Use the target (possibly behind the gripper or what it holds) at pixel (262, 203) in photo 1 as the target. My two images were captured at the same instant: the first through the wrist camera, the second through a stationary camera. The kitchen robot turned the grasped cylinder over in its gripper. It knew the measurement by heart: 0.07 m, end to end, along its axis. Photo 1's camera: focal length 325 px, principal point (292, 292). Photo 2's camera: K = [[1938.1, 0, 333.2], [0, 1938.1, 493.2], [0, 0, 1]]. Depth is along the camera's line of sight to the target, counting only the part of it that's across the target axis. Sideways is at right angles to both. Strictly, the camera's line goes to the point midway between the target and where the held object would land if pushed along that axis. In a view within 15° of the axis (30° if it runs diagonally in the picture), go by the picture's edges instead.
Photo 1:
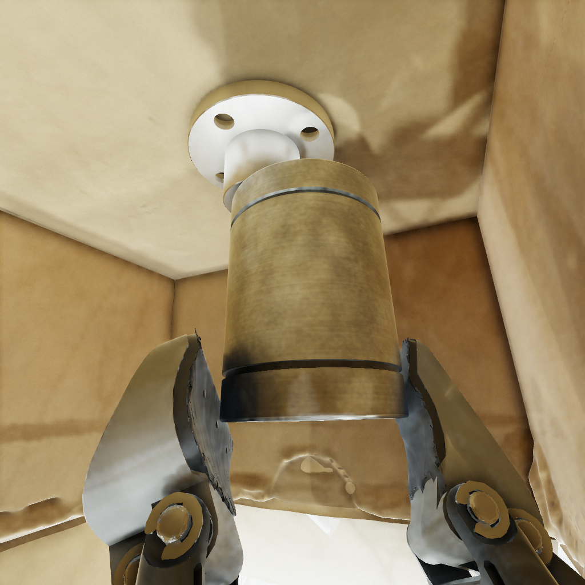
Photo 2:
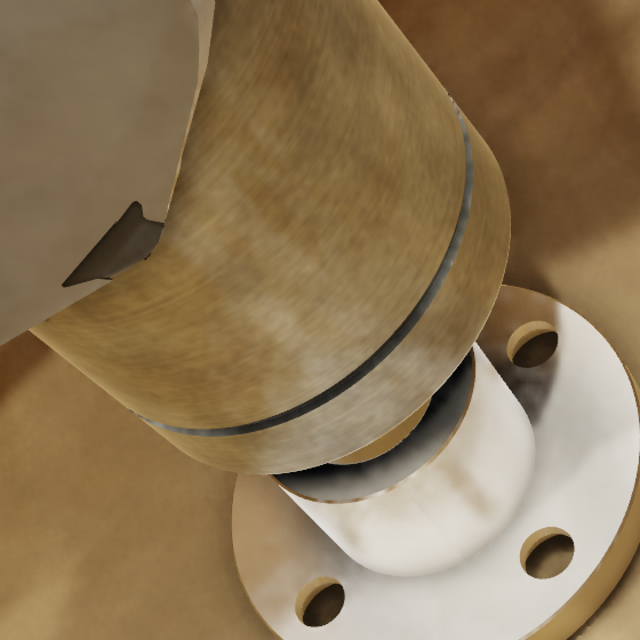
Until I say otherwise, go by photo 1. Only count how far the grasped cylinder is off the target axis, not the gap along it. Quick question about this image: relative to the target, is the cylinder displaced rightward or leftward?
It's displaced rightward.
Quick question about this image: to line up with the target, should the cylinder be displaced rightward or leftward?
It should be displaced leftward.
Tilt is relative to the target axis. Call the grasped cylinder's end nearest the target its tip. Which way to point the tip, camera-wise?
Toward the camera.
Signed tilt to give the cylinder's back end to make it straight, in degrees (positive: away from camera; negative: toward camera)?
+4°
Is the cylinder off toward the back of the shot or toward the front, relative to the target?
Toward the front
